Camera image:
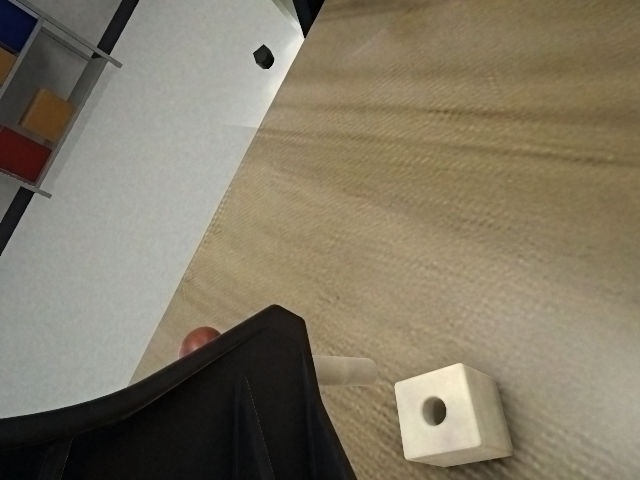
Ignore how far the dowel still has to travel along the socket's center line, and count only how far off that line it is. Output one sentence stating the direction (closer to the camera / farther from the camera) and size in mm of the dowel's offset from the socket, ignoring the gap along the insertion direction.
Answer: The dowel is 7.2 mm farther from the camera.
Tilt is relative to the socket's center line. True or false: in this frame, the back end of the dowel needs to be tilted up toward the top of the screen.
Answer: True
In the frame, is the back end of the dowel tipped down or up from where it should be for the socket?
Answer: down
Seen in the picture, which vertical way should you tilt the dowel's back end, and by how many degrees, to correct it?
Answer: Up, 10°
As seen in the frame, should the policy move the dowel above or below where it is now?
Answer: Below
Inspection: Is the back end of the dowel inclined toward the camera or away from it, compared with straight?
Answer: The back end is inclined 4° toward the camera.
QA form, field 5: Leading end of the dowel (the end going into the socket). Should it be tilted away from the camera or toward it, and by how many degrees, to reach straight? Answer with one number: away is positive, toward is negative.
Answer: -4°
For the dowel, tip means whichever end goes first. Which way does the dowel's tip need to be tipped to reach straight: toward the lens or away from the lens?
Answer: Toward the lens, by 4°.
